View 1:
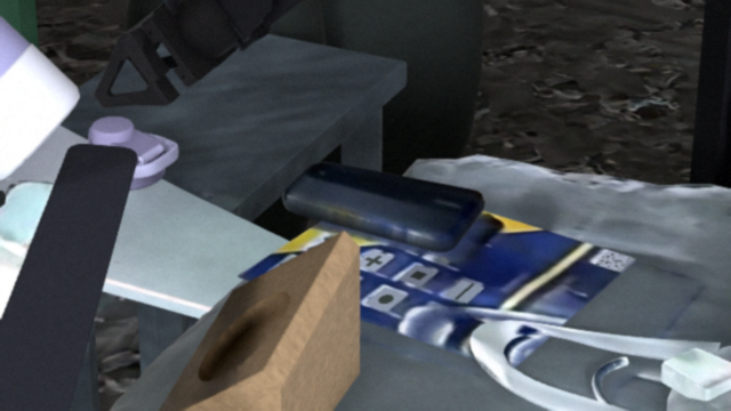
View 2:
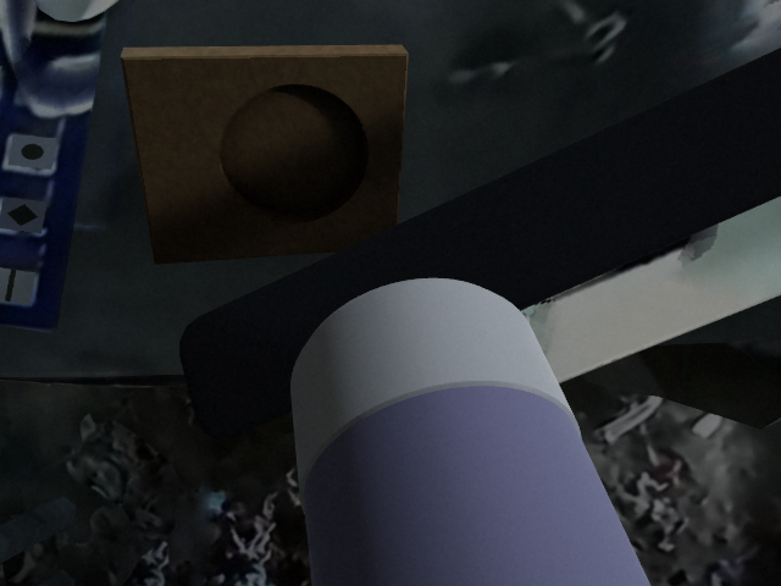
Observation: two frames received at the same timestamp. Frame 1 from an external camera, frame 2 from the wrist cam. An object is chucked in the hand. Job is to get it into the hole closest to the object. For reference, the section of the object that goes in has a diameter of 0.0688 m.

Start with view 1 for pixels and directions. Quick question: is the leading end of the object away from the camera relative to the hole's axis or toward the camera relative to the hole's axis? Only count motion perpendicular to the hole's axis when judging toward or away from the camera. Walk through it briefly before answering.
View 1: leading end at (41, 139), hole at (243, 336)
View 2: leading end at (411, 362), hole at (295, 157)
Let g be the gap along the axis, d the offset away from view 1's camera, and s the offset to the right in view 1
s ≈ -4.9 mm
In view 1 it looks 152.6 mm out along the axis: 0.96 g + 0.29 d = 152.6
In view 2 it looks 17.3 mm across the axis (right is positive): -0.82 d - 0.58 s = 17.3
Solving: g = 164.3 mm, d = -17.6 mm
=> toward
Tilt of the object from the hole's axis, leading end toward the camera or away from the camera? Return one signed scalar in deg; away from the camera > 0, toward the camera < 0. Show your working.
If it were straight, the object would be seen about 81° from end-on
It's seen about 86° from end-on
Its tail end leans 86 - 81 = 5° away from the camera, so its leading end points toward the camera
=> -5
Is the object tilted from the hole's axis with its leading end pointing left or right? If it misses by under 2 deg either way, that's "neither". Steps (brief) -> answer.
Leading end at (41, 139)
20 mm back along its center line: (13, 114)
If it were straight, that would be at (15, 113)
The difference has a component of 1.8 px left
At about 1.86 px/mm, that's 1.8 / 1.86 = 1.0 mm
Its tail end leans asin(1.0 / 20) = 3° that way, so its leading end points right
=> right
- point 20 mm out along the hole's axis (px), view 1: (220, 312)
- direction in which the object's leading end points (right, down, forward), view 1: [0.70, 0.68, 0.20]
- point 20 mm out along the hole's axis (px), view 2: (300, 176)
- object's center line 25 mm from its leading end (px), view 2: (430, 432)
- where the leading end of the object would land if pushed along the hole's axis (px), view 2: (328, 137)
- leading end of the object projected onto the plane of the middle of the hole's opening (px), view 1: (244, 348)
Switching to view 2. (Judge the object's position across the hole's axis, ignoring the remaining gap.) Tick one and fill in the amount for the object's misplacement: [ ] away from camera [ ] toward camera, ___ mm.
Toward camera, 5.2 mm
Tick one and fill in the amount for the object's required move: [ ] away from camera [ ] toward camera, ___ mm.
Away from camera, 5.2 mm
